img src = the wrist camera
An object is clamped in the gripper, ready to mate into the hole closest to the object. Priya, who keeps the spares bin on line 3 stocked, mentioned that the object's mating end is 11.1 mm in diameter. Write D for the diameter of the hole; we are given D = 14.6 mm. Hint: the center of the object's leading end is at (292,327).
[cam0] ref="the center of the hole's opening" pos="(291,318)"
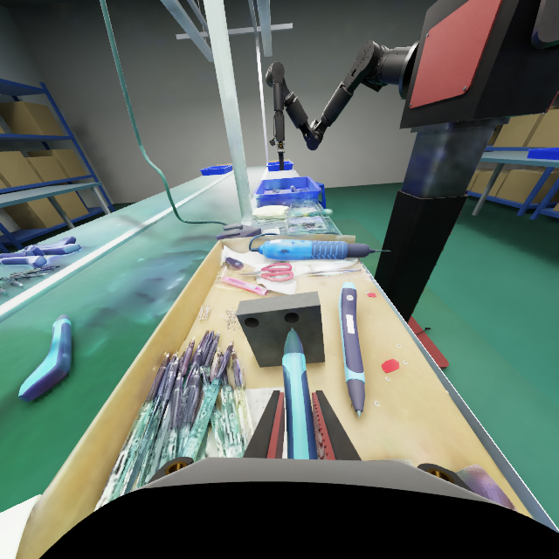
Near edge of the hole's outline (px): (291,312)
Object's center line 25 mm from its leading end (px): (293,351)
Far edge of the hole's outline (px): (291,323)
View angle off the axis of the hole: 47 degrees
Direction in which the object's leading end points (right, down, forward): [0.02, -0.64, 0.77]
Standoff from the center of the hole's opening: 0.0038 m
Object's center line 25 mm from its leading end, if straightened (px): (293,350)
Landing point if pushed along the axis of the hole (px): (292,324)
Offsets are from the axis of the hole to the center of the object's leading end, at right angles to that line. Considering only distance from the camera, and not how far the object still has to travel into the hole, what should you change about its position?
Move it closer to the camera
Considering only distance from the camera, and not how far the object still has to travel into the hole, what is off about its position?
It is too far from the camera
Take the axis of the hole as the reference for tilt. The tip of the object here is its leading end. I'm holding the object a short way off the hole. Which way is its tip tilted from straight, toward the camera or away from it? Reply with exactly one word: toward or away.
toward
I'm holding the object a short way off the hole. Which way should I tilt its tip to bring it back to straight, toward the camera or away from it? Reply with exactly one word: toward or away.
away
